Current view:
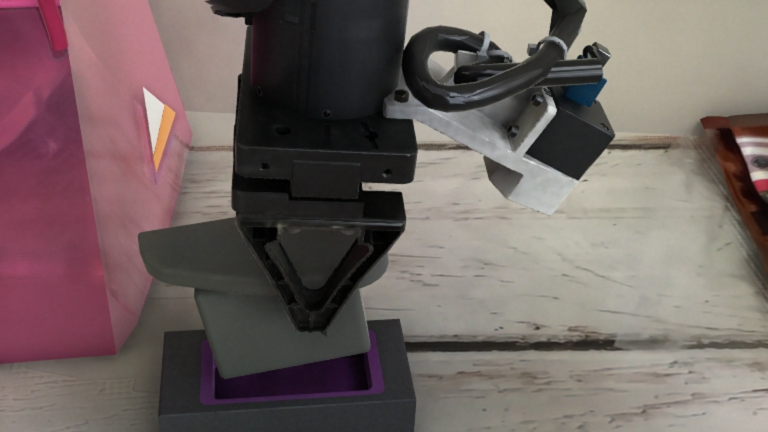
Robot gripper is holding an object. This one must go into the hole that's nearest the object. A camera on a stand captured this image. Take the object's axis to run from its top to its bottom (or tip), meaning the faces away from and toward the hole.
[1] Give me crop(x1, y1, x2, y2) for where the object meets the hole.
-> crop(110, 92, 450, 432)
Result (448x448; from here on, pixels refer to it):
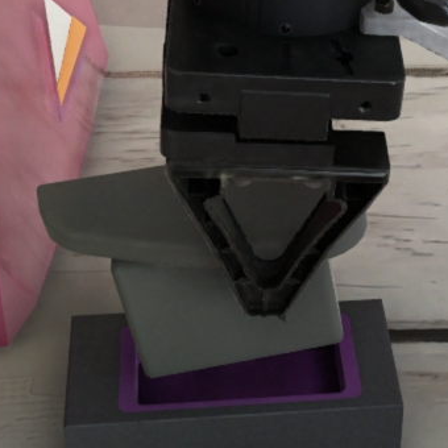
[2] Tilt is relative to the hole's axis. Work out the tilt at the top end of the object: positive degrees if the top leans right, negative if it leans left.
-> -10°
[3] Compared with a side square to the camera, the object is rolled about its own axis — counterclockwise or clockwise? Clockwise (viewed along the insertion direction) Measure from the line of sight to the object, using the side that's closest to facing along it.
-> clockwise
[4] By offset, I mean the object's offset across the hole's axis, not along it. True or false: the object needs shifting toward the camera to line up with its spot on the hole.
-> True
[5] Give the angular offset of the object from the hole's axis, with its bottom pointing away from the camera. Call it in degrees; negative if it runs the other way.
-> 0
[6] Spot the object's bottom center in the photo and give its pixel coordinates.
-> (243, 329)
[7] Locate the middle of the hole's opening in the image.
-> (238, 360)
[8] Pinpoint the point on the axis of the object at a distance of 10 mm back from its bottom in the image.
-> (237, 309)
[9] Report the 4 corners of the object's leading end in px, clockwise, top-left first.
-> (148, 315), (333, 280), (343, 344), (147, 381)
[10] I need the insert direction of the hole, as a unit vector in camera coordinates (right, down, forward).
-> [-0.04, 0.81, 0.58]
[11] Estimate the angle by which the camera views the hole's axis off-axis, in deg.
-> 46
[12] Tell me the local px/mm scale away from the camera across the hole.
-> 1.9
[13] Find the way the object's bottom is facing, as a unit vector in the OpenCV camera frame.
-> [0.14, 0.79, 0.59]
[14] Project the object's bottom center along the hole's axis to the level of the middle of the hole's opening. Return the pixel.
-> (243, 353)
